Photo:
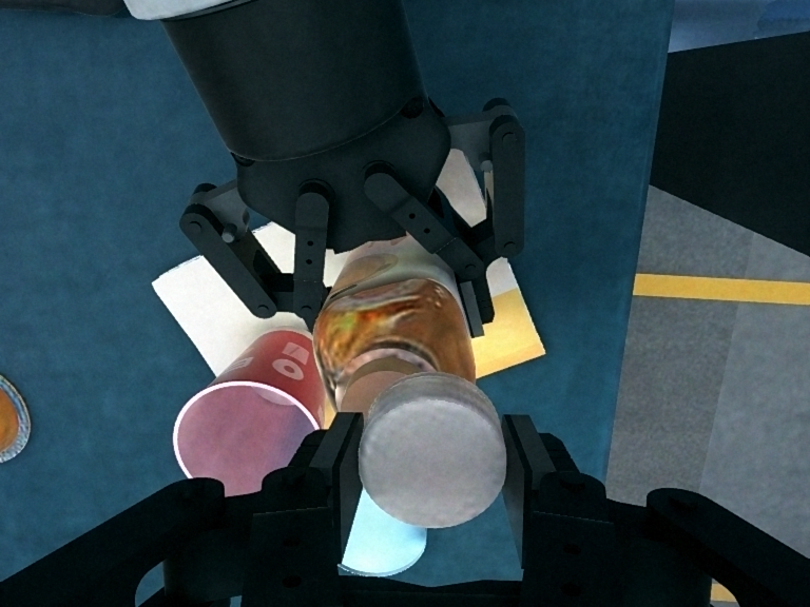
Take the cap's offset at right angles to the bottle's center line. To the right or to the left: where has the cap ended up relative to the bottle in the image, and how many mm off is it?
To the right, 14 mm
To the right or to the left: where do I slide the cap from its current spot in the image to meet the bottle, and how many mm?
To the left, 14 mm
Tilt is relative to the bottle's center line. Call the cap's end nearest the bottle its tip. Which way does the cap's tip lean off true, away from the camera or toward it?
Away
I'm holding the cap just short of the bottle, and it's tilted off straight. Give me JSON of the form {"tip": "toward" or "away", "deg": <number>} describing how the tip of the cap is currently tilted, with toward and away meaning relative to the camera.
{"tip": "away", "deg": 4}
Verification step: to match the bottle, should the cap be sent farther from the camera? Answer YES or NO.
YES
